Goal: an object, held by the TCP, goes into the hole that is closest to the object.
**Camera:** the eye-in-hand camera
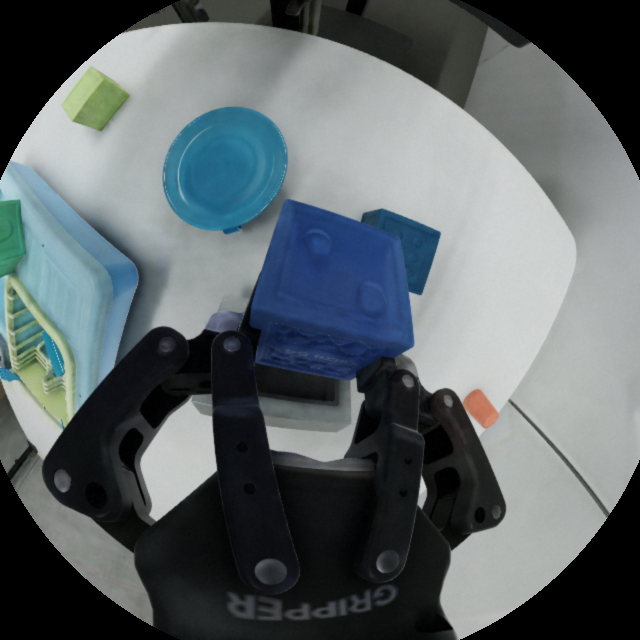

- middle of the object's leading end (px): (306,324)
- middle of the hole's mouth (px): (295,358)
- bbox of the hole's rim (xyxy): [248, 318, 334, 401]
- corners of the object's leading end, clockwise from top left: (267,272), (353,294), (350,381), (245,362)
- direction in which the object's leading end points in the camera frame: [-0.31, 0.43, 0.85]
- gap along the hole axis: 40.4 mm
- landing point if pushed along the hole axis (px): (294,358)
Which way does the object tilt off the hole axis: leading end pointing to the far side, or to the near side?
far side
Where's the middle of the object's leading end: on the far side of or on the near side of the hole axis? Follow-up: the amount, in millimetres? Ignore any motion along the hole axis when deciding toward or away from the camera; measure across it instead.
near side, 0.7 mm
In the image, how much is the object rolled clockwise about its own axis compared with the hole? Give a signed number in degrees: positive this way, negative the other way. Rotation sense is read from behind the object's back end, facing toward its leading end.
+0.8
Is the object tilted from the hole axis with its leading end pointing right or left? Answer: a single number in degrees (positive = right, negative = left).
-5.8
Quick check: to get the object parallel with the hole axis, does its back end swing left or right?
left
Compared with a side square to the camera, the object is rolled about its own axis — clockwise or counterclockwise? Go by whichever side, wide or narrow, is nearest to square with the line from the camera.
counterclockwise
